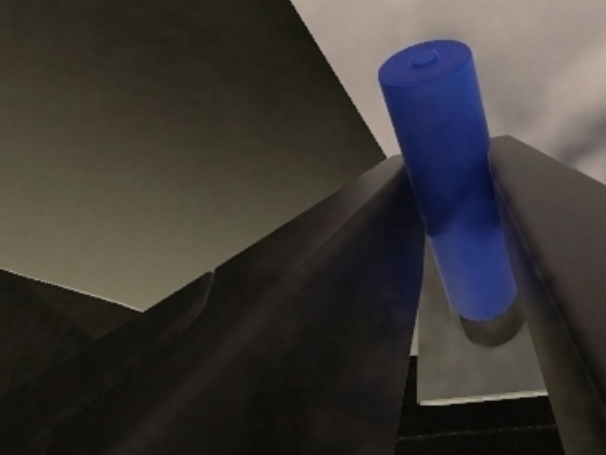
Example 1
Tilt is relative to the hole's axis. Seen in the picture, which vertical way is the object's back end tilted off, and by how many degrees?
Up, 22.3°
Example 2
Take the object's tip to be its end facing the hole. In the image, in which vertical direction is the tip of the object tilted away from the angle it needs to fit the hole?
Down
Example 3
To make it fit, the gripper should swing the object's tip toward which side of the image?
Left
